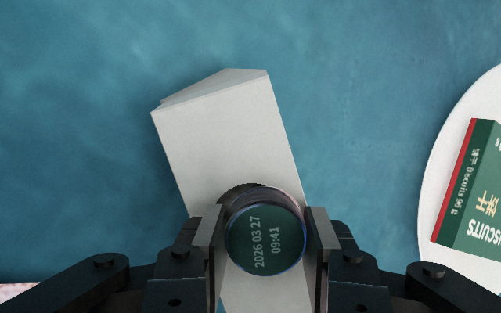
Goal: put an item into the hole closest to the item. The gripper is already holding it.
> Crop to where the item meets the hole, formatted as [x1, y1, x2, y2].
[210, 120, 380, 290]
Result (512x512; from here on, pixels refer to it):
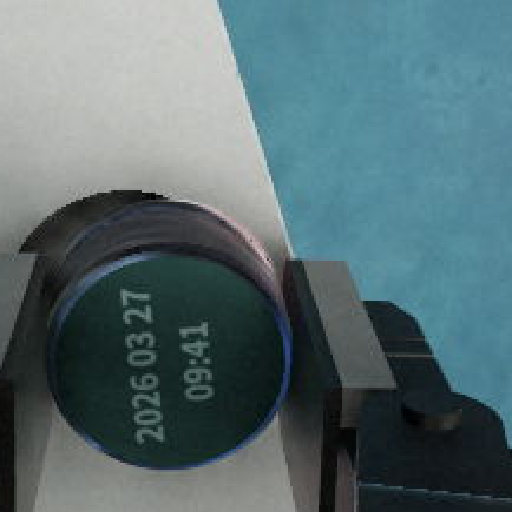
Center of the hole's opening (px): x=126, y=304
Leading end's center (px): x=165, y=307
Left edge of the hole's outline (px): x=5, y=309
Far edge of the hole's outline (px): x=130, y=413
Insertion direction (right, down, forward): [0.00, -0.26, 0.97]
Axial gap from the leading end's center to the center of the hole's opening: 1.2 mm
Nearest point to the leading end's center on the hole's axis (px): x=126, y=308
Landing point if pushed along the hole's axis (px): x=165, y=303
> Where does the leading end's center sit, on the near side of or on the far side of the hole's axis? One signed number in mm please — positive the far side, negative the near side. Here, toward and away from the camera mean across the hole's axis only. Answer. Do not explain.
0.0
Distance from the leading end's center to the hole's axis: 4.9 mm
